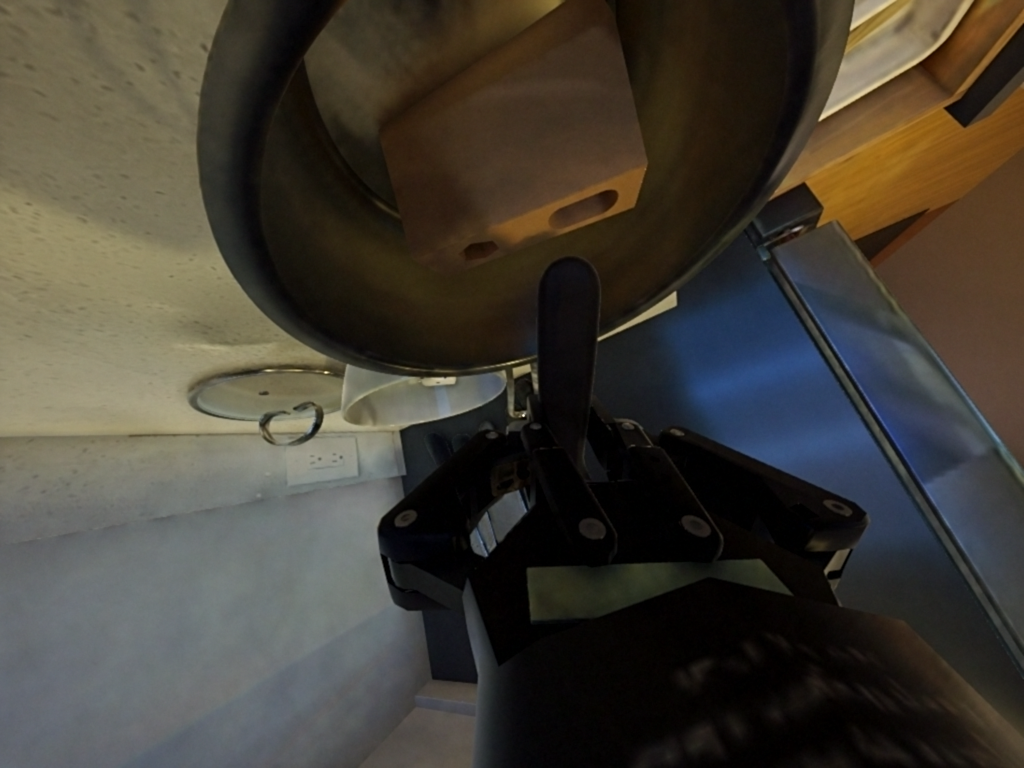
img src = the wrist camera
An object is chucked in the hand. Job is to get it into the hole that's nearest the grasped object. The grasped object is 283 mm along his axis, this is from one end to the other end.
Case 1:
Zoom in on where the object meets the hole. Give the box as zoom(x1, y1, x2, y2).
zoom(360, 180, 760, 580)
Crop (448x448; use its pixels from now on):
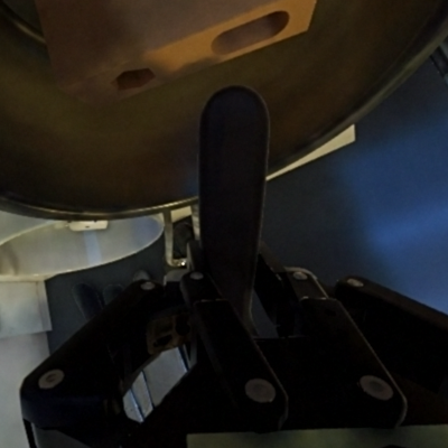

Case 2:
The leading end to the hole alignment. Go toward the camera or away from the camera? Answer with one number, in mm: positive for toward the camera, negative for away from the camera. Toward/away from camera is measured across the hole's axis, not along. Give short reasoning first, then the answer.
Leading end at (234, 84), hole at (249, 34)
Gap along the axis ≈ 16.0 mm
Pushed straight in, it lands at (225, 45)
Its miss has a component of 1.2 px away from the camera
Scale that way ≈ 1.07 px/mm
Offset = 1.2 / 1.07 = 1.1 mm
So: 1.1

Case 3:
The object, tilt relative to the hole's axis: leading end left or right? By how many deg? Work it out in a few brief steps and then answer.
Leading end at (234, 84)
50 mm back along its center line: (230, 202)
If it were straight, that would be at (263, 203)
The difference has a component of 33.5 px left
At about 2.34 px/mm, that's 33.5 / 2.34 = 14.3 mm
Its back end leans asin(14.3 / 50) = 17° that way, so its leading end points right
So: right, 17°

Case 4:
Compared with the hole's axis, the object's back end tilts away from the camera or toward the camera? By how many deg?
away, 13°

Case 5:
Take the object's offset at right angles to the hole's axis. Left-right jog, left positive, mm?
-9.7 mm
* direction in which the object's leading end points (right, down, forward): [-0.03, -0.94, -0.33]
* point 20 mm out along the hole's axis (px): (261, 84)
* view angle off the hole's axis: 67°
